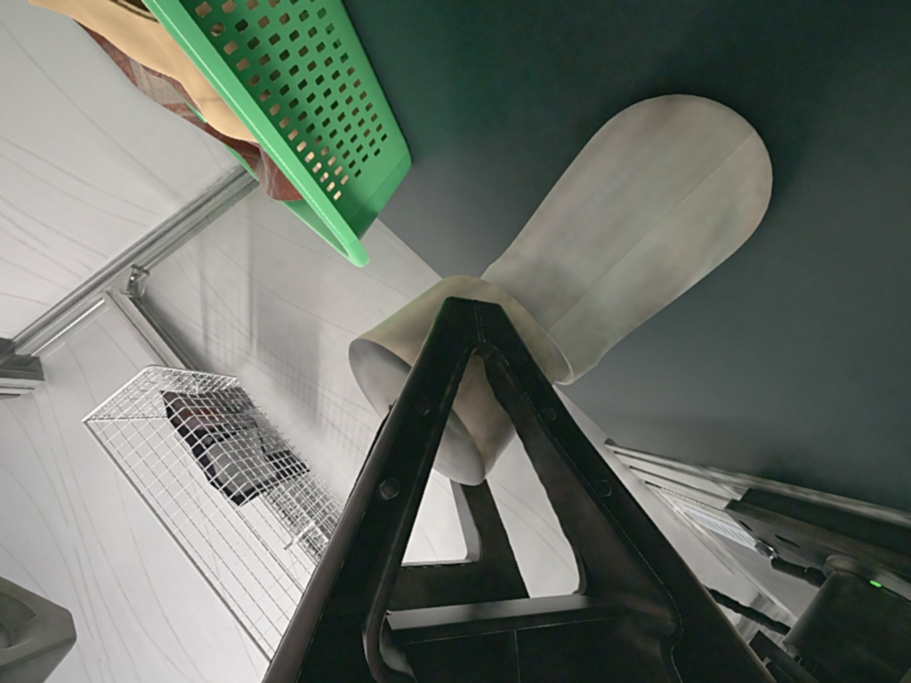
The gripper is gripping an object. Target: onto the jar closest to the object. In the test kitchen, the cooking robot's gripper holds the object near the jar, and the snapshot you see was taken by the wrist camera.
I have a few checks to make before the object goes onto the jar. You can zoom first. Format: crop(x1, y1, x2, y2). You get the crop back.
crop(390, 190, 640, 440)
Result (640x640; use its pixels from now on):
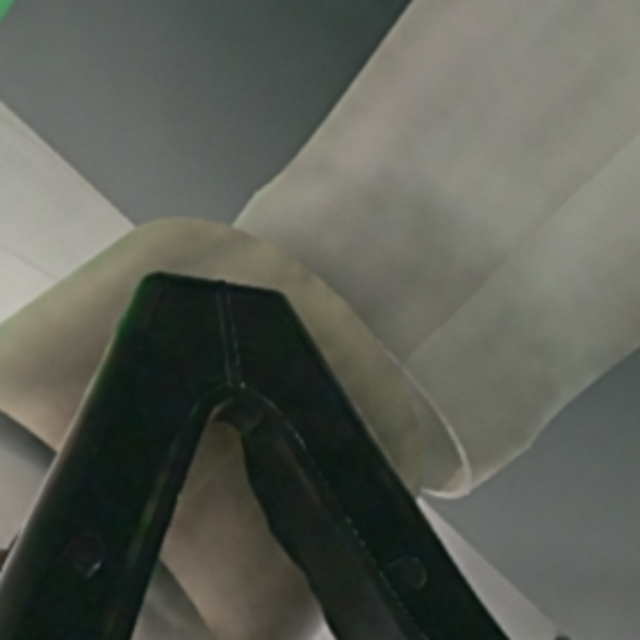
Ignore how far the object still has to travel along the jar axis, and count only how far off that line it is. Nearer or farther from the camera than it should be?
nearer
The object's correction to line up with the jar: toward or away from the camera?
Away
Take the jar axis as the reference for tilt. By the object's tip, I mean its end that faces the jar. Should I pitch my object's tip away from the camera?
No.
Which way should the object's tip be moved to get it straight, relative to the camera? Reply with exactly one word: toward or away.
toward
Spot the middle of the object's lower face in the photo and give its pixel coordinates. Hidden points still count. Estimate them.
(242, 395)
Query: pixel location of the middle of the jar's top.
(329, 376)
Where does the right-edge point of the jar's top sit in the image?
(457, 500)
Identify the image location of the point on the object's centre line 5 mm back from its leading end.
(218, 418)
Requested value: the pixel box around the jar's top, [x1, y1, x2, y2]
[205, 246, 471, 499]
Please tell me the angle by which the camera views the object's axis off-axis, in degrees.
56°
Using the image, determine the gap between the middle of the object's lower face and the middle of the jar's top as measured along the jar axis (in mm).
11.3 mm
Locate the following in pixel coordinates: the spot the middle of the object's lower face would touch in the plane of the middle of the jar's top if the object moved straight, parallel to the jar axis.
(303, 334)
